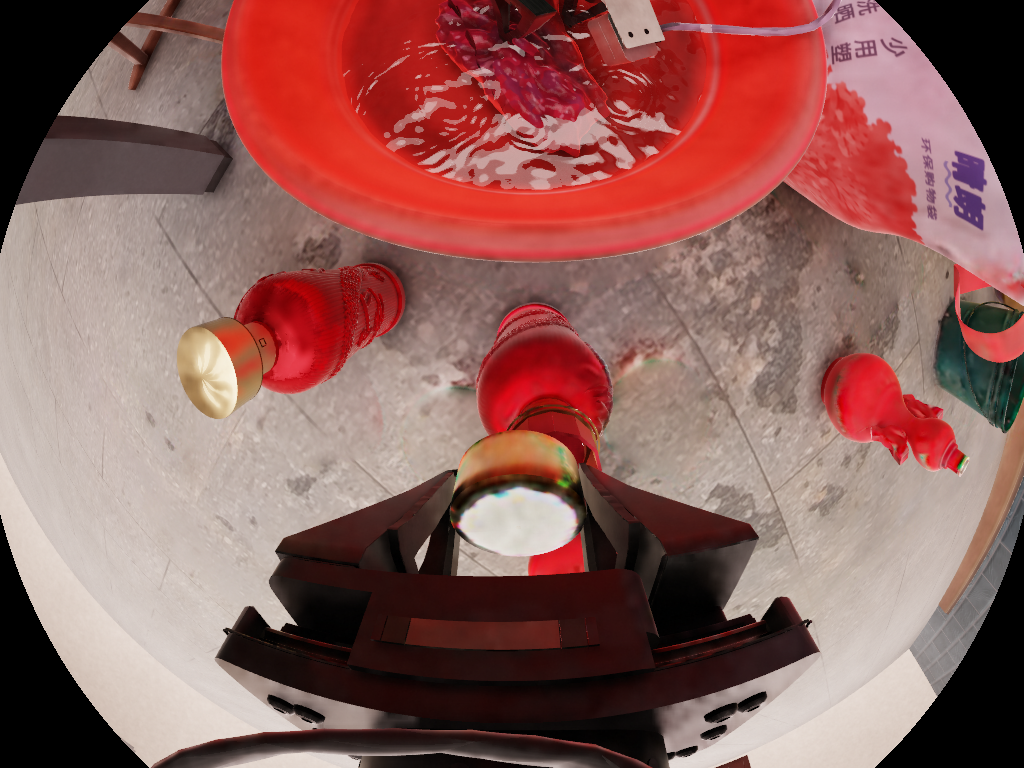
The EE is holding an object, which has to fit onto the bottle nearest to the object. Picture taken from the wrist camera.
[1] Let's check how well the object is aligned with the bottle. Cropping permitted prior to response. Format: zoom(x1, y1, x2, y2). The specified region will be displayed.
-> zoom(370, 350, 670, 650)
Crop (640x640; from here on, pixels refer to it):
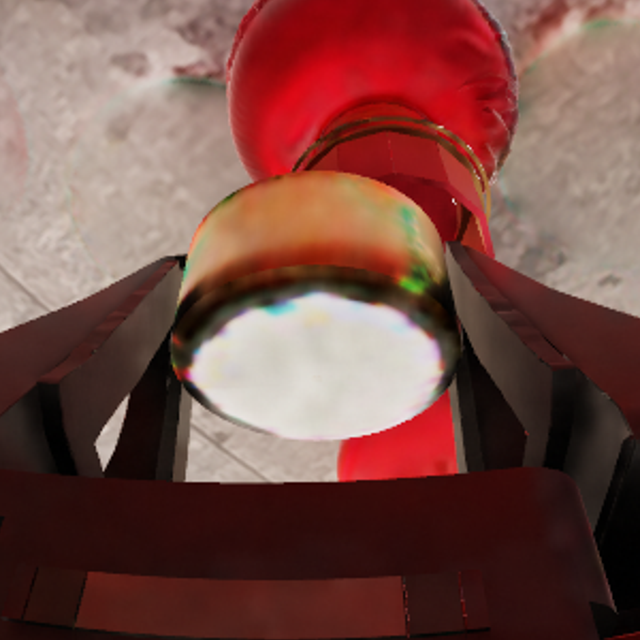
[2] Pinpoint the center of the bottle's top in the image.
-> (393, 263)
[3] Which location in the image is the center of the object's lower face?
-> (316, 267)
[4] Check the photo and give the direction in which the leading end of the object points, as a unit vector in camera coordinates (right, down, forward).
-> [0.00, -0.52, 0.85]
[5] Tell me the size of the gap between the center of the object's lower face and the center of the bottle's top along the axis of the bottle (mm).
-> 10.7 mm
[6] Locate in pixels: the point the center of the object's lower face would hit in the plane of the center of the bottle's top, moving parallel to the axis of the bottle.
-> (316, 235)
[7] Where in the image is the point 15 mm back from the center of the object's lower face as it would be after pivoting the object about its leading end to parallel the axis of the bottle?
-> (315, 321)
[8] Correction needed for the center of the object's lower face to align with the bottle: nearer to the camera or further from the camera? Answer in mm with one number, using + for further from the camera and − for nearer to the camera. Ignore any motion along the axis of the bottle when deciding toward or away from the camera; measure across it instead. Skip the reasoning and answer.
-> +7.8
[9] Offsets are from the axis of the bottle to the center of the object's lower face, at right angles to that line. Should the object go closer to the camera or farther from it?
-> Farther
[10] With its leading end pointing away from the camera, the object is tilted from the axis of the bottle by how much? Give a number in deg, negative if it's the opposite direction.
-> -10
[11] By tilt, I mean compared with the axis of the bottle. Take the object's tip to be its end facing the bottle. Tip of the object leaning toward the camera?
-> Yes
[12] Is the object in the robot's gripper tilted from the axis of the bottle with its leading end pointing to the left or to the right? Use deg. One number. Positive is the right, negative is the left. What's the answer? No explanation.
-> 0
